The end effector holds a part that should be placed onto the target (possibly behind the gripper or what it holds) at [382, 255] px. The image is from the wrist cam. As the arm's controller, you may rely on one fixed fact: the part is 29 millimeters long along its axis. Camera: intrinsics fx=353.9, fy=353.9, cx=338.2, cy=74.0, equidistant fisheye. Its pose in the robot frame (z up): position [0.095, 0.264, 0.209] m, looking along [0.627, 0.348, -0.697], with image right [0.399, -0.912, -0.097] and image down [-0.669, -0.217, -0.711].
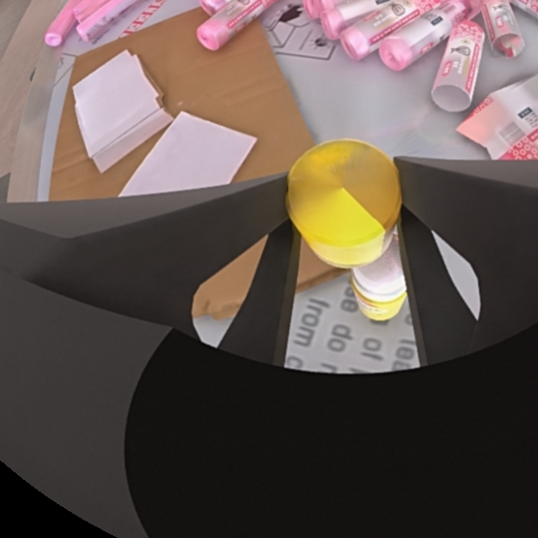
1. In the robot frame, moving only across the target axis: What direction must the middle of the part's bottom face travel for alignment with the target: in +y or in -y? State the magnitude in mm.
-y, 10.9 mm

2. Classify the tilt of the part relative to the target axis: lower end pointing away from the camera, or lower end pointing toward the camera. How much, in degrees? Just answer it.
away, 5°

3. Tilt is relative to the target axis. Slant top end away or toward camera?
away

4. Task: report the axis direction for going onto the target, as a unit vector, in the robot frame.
[0.00, 0.00, -1.00]

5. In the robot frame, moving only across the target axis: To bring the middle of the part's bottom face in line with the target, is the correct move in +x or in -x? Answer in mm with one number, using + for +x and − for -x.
-1.1

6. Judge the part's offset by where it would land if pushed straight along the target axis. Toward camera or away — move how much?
5.8 mm toward the camera.

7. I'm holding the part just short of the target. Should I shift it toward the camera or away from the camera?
I should shift it toward the camera.

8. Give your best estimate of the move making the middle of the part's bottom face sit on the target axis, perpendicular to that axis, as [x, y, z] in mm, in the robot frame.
[-1.1, -10.9, 0.0]

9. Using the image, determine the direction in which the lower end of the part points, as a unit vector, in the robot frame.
[0.07, 0.06, -1.00]
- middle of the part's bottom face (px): (349, 225)
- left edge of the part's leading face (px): (304, 227)
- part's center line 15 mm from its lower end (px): (346, 208)
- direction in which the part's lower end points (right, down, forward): [0.07, 0.65, 0.76]
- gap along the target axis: 15.1 mm
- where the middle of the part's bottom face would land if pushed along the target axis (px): (352, 241)
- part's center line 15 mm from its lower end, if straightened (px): (344, 203)
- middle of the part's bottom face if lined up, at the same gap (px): (383, 240)
